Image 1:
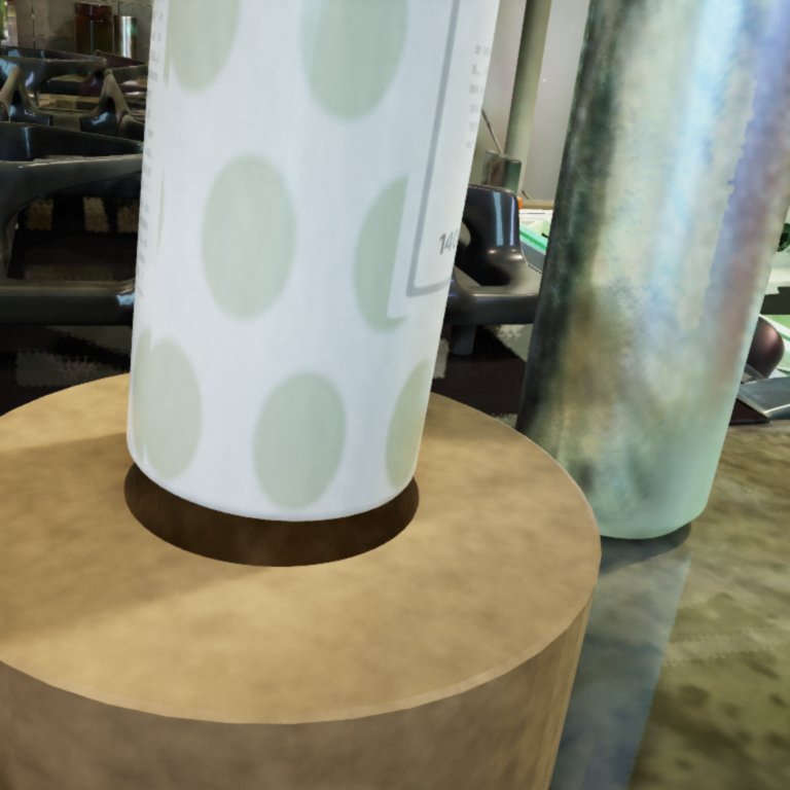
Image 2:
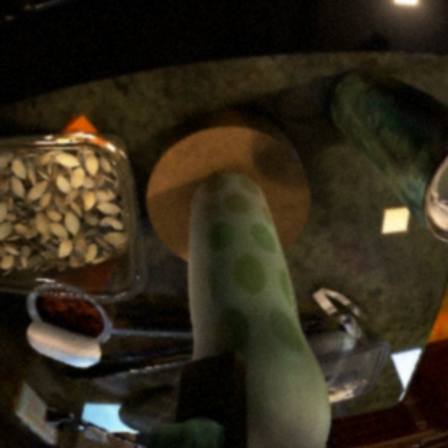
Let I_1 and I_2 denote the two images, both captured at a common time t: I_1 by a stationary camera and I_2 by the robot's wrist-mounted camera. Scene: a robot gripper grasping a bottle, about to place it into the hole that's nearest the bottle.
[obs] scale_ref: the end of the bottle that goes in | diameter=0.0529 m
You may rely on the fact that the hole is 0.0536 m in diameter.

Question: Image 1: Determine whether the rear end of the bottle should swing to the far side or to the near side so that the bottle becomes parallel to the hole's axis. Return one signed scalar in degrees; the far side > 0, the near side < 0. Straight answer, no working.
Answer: -1.7
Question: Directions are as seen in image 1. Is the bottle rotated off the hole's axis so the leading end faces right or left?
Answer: left
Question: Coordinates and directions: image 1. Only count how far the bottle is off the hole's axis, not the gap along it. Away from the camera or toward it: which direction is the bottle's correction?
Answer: Toward the camera.
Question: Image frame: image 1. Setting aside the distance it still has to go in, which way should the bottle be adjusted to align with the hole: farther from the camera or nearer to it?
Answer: Nearer
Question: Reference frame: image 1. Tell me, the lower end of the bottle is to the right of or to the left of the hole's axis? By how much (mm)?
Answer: 0.6 mm left
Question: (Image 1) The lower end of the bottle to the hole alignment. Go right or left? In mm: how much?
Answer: 0.6 mm right
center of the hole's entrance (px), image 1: (275, 482)
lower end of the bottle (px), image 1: (273, 455)
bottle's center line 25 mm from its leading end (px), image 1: (289, 327)
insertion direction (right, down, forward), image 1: [-0.10, 0.91, 0.40]
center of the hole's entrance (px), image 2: (228, 207)
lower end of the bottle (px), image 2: (228, 206)
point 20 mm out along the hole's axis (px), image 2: (228, 222)
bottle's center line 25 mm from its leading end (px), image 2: (230, 224)
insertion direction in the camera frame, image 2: [-0.07, -0.53, 0.85]
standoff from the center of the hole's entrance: 4.1 mm
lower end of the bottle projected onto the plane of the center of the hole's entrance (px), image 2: (228, 203)
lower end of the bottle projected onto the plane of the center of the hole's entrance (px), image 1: (272, 474)
